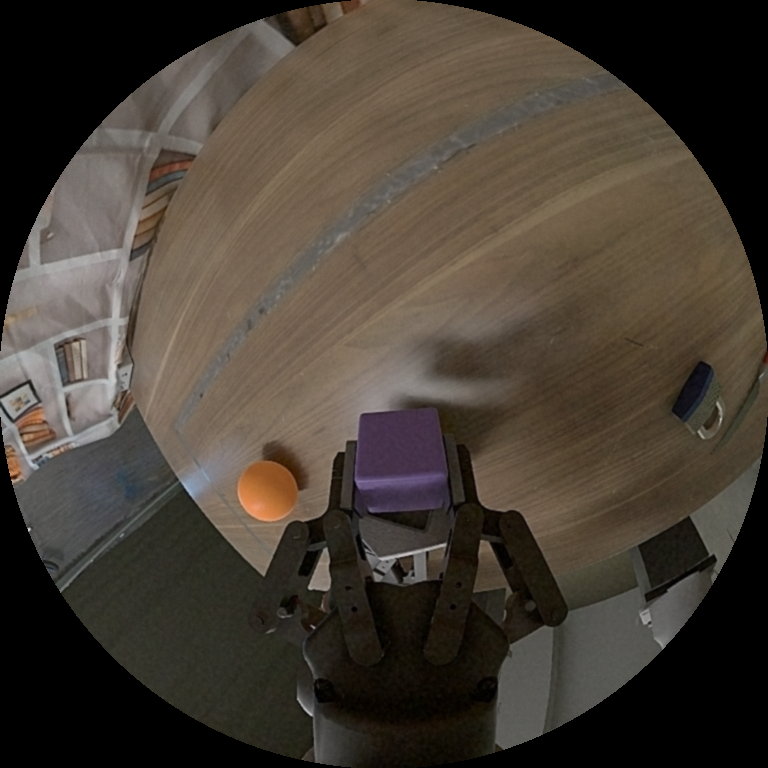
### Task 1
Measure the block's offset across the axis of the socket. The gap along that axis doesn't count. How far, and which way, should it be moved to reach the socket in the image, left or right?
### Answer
1.6 mm left

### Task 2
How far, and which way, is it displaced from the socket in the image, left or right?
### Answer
1.6 mm right

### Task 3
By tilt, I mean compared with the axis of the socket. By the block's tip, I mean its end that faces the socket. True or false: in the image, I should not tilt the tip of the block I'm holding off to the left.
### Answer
False

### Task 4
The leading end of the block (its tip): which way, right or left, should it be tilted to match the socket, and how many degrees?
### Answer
Left, 2°

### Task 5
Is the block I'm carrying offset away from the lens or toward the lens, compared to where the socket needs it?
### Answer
It's offset away from the lens.

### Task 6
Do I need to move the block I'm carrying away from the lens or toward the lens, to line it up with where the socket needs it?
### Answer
I need to move it toward the lens.

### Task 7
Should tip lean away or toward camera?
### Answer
away

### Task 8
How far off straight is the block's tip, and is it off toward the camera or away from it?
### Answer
7°, toward the camera

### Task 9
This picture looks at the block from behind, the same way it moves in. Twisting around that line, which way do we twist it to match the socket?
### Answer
Clockwise.

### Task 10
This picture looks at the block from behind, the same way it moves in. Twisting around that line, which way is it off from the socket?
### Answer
Counterclockwise.
